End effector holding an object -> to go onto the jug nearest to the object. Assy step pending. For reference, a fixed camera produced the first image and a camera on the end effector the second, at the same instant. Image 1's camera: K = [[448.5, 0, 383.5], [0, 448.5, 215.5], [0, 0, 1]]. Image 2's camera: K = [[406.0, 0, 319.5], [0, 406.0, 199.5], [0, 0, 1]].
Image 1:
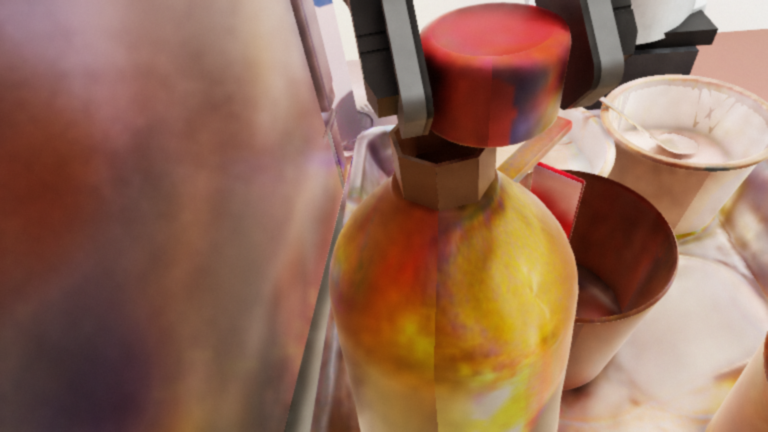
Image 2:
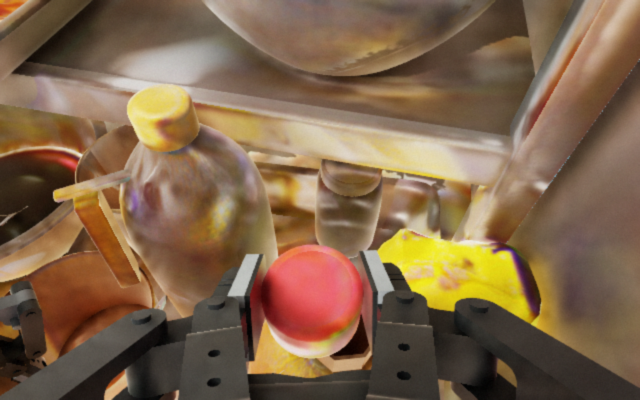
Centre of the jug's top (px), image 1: (441, 132)
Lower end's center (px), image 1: (487, 109)
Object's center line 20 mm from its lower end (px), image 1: (490, 36)
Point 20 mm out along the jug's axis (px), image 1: (437, 66)
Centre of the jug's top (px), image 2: (344, 322)
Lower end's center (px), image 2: (313, 311)
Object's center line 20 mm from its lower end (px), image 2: (312, 289)
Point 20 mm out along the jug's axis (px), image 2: (348, 301)
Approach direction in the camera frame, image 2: [-0.01, 0.60, 0.80]
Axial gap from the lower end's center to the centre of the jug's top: 6.2 mm
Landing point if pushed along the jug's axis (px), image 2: (313, 317)
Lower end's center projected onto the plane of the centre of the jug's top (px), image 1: (487, 128)
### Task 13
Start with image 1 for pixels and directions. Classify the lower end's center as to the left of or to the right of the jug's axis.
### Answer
Right
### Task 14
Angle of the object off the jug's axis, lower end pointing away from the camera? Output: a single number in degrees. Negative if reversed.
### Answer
-1
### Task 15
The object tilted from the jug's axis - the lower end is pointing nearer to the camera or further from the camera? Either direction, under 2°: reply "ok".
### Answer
ok
